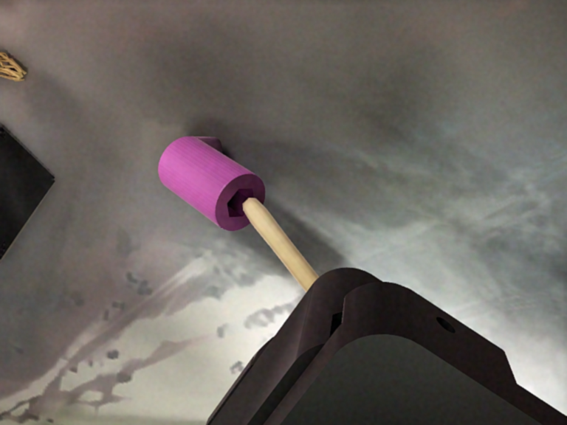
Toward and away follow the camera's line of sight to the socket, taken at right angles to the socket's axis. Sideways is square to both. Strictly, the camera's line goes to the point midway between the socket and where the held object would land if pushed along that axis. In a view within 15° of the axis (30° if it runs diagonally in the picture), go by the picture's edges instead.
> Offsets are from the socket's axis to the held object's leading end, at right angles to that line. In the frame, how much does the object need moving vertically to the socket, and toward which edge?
2 mm, toward the bottom edge
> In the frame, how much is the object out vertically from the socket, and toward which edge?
2 mm, toward the top edge
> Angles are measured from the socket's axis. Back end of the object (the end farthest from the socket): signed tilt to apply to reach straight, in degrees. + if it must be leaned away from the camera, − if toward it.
2°
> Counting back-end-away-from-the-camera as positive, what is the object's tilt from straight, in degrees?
-2 degrees
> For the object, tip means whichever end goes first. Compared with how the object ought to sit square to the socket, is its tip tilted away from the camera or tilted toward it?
Away from the camera
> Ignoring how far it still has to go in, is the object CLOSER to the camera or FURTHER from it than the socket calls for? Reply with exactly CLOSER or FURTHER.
FURTHER
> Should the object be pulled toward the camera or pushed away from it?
pulled
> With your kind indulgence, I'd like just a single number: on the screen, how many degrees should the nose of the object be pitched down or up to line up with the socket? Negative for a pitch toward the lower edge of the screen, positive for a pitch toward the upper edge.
-13°
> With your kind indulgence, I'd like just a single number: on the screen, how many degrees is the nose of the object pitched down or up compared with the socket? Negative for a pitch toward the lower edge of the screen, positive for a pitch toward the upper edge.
+13°
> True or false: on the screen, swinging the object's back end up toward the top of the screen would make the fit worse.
False
